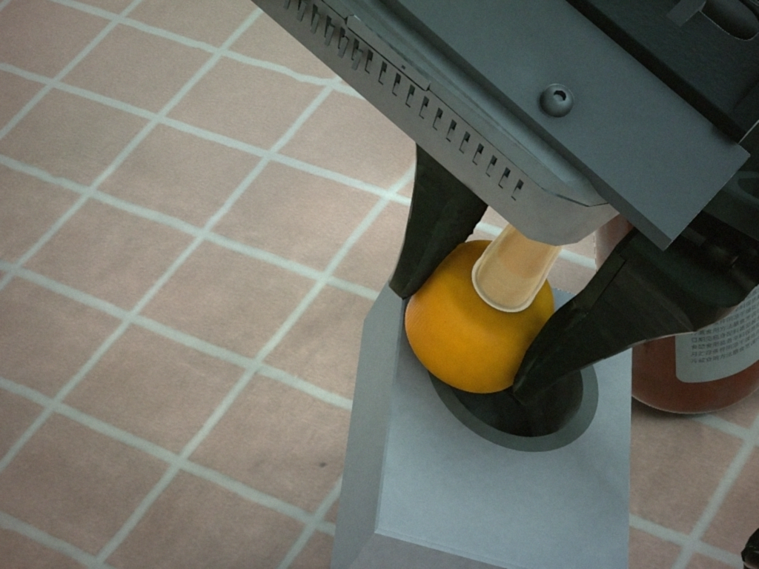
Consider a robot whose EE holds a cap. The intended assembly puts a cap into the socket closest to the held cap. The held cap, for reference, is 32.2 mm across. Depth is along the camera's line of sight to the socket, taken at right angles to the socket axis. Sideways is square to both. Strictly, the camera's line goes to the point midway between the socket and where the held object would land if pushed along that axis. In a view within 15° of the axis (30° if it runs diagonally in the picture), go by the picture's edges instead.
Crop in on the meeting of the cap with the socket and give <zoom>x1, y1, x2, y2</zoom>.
<zoom>280, 160, 640, 520</zoom>
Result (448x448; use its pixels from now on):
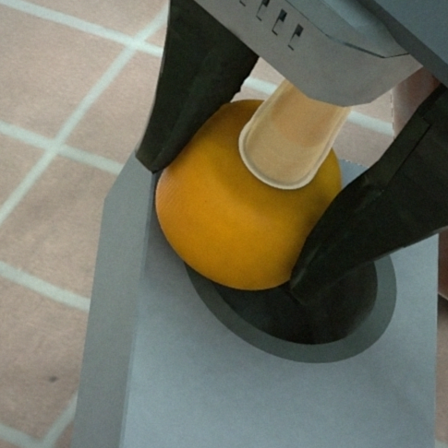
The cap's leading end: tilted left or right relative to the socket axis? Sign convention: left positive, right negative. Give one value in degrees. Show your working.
Leading end at [233, 218]
30 mm back along its center line: [296, 131]
If it were straight, that would be at [293, 128]
The difference has a component of 4.1 px right
At about 5.53 px/mm, that's 4.1 / 5.53 = 0.7 mm
Its back end leans asin(0.7 / 30) = 1° that way, so its leading end points left
Answer: 1
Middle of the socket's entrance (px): [290, 261]
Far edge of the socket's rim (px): [329, 203]
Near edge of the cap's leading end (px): [194, 271]
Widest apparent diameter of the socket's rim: 192 px
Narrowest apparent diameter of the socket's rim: 143 px
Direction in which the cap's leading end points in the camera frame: [-0.35, 0.55, 0.76]
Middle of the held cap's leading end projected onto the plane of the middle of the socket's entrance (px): [231, 221]
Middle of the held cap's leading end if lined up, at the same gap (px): [292, 258]
